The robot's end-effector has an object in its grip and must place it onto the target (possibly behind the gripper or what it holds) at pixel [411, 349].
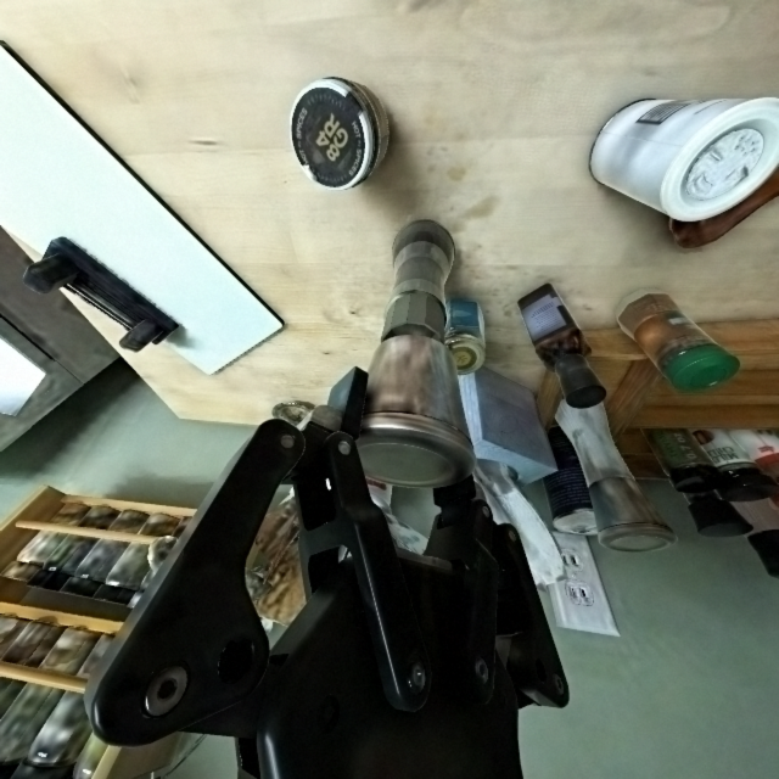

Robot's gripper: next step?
Tilt the object's tail end 7° to the near side, pivoting on its leading end. Shift the object 2.2 mm left and 7.3 mm to the far side. Then guide it straight on.
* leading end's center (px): (413, 365)
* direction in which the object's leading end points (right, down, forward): [0.14, -0.79, 0.59]
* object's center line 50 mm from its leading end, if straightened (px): (406, 437)
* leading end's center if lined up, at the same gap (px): (408, 374)
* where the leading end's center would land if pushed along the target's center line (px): (416, 340)
